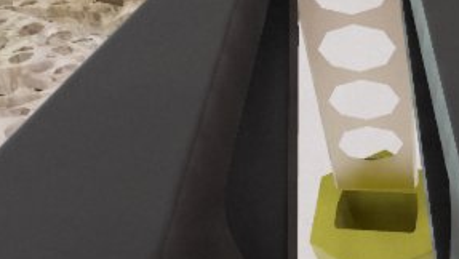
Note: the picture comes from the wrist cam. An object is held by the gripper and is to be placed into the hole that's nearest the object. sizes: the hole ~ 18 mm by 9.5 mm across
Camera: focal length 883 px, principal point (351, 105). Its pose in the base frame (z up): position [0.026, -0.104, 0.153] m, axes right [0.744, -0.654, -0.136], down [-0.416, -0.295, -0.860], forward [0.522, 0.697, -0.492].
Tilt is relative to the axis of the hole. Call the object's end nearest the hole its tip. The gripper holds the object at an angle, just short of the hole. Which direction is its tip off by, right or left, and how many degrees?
Left, 4 degrees
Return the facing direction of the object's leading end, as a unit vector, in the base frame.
[0.25, 0.34, -0.90]
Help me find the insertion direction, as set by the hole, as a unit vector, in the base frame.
[0.31, 0.30, -0.90]
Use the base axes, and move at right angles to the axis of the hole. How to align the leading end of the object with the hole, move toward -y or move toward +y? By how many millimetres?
-y, 1.2 mm
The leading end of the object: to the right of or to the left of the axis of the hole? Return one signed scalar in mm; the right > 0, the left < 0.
2.2
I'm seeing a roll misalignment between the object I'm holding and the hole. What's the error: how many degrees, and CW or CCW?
6° CCW
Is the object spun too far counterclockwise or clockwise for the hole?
Counterclockwise
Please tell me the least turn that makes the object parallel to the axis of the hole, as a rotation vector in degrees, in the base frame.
[-2, -3, -2]
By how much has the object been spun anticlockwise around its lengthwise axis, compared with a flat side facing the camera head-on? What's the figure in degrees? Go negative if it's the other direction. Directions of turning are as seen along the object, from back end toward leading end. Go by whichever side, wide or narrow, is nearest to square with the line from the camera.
-7
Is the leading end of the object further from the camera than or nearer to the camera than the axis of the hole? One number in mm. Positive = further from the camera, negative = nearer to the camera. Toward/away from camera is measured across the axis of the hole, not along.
3.0
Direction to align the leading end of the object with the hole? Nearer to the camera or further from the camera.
nearer
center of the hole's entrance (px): (376, 210)
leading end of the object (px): (376, 174)
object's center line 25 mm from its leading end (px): (368, 106)
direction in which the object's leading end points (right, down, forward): [0.09, 0.57, 0.82]
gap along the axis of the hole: 9.7 mm
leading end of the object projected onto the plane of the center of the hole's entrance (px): (382, 196)
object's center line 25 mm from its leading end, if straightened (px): (358, 107)
